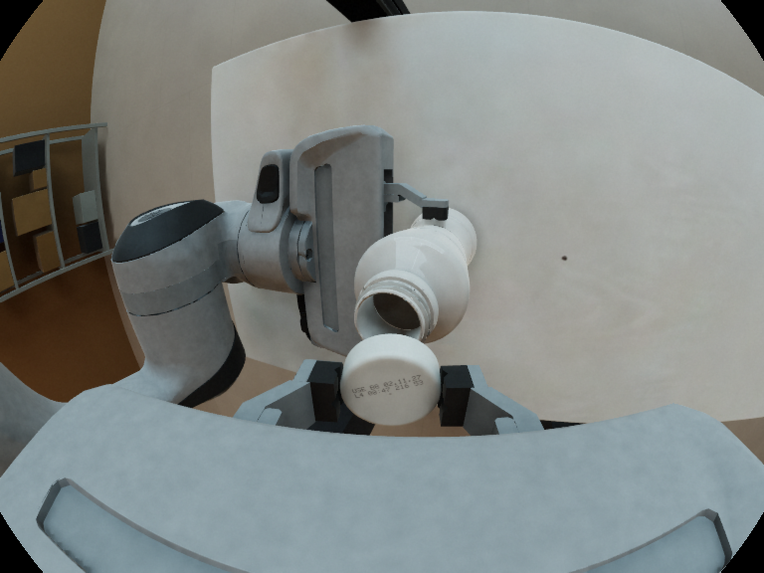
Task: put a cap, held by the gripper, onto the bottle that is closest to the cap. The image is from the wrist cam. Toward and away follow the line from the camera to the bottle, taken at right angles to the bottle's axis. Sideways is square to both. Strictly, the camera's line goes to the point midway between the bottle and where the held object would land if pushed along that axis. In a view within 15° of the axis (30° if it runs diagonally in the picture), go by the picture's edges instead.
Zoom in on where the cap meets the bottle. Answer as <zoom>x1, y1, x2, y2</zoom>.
<zoom>270, 260, 500, 490</zoom>
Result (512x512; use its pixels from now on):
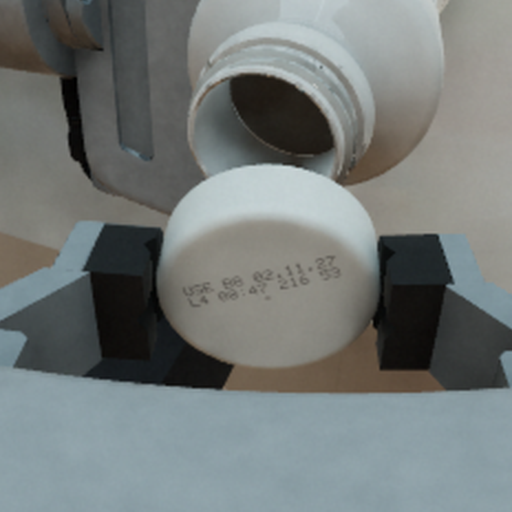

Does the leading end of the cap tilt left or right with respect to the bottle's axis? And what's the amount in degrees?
14.3 deg left

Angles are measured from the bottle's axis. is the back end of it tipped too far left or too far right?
right

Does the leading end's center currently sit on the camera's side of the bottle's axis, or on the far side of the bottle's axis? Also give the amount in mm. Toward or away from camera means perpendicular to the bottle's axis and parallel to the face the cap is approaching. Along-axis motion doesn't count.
6.5 mm to the far side

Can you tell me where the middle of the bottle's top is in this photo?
(261, 144)

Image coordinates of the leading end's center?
(270, 252)

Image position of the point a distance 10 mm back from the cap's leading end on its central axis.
(268, 289)

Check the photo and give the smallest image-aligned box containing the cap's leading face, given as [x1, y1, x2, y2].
[165, 163, 376, 325]

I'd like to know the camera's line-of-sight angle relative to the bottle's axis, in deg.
33.6

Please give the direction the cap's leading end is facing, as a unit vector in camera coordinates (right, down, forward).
[0.06, -0.39, 0.92]

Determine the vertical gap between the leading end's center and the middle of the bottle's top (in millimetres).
19.7

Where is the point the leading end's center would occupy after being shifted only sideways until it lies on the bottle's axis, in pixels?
(227, 195)

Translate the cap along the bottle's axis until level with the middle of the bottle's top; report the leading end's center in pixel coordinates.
(299, 196)
